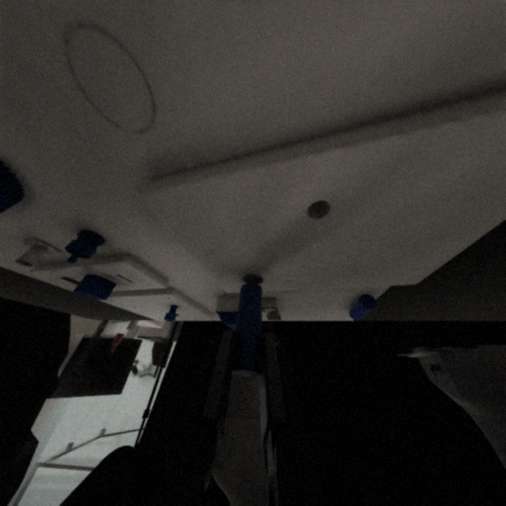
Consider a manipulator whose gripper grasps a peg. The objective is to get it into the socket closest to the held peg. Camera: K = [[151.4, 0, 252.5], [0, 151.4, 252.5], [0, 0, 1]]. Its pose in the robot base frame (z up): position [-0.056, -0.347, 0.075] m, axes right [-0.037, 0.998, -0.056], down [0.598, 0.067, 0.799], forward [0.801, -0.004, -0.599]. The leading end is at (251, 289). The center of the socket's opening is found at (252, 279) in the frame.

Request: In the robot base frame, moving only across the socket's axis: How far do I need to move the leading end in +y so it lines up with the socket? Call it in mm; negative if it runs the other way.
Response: 1
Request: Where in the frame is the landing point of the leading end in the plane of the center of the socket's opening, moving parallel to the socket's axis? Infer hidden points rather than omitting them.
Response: (252, 278)
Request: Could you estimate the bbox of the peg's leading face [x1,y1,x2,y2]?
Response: [240, 282, 262, 295]
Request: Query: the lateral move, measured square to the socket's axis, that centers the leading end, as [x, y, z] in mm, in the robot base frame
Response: [2.1, 0.6, 0.0]
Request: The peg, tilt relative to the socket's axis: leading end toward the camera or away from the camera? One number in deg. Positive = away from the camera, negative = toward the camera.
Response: 11.0
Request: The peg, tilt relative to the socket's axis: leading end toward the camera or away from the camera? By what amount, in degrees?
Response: Away, 11.0°
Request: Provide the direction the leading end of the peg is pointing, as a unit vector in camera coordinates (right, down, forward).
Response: [0.04, -0.67, 0.74]
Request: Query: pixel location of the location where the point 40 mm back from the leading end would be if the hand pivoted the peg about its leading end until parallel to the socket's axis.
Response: (247, 353)
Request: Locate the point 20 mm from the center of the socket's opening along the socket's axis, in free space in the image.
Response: (251, 305)
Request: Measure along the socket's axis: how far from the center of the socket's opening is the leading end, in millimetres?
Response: 9 mm
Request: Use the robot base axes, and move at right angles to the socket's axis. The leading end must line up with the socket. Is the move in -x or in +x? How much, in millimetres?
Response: +x, 2 mm
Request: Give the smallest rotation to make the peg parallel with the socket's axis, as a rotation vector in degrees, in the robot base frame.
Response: [0, 11, 0]
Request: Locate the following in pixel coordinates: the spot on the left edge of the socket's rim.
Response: (242, 279)
